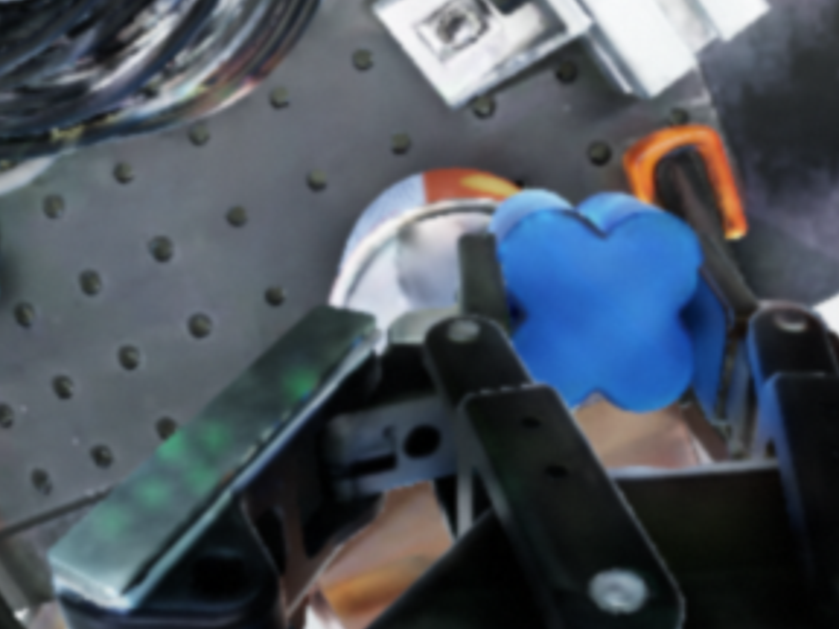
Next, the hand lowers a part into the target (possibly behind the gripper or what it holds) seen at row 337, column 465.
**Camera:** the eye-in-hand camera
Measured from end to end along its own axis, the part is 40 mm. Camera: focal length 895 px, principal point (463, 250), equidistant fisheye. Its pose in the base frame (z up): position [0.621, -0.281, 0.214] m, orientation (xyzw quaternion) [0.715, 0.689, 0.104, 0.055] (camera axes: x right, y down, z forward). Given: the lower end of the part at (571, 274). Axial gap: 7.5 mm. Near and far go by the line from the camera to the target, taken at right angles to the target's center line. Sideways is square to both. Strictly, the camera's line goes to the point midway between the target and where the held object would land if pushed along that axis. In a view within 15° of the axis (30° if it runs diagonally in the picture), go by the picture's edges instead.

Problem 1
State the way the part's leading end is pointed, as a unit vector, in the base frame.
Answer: [0.08, 0.06, -1.00]
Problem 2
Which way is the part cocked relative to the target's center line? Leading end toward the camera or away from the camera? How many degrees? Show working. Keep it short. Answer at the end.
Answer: Leading end at (571, 274)
30 mm back along its center line: (592, 302)
If it were straight, that would be at (601, 314)
The difference has a component of 14.1 px toward the camera
At about 5.03 px/mm, that's 14.1 / 5.03 = 2.8 mm
Its rear end leans asin(2.8 / 30) = 5° that way, so its leading end points away from the camera
Final answer: 5° away
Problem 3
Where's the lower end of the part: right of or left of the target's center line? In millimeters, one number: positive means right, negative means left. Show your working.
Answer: Leading end at (571, 274), target at (465, 337)
Gap along the axis ≈ 7.5 mm
Pushed straight in, it lands at (564, 266)
Its miss has a component of 119.9 px right
Scale that way ≈ 4.41 px/mm
Offset = 119.9 / 4.41 = 27.2 mm
Final answer: 27.2
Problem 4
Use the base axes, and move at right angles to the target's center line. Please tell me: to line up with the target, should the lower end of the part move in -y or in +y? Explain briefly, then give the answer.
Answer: Move right ≈ -27.2 mm, along [-0.39, 0.92, 0.00]
Move away from the camera ≈ 5.5 mm, along [0.92, 0.39, 0.00]
y: -27.2 × 0.92 + 5.5 × 0.39 = -22.9 mm
Final answer: -y
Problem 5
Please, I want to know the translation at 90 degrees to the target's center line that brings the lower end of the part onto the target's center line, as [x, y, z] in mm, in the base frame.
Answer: [15.7, -22.9, 0.0]
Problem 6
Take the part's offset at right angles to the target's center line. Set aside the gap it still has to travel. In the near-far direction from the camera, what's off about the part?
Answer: It's too near the camera.
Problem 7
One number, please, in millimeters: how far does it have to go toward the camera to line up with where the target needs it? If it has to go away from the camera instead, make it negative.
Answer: -5.5 mm
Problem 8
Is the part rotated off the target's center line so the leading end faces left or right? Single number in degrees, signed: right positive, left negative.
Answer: 1
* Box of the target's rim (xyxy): [339, 213, 589, 451]
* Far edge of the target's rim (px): (515, 440)
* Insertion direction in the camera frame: [-0.07, -0.22, 0.97]
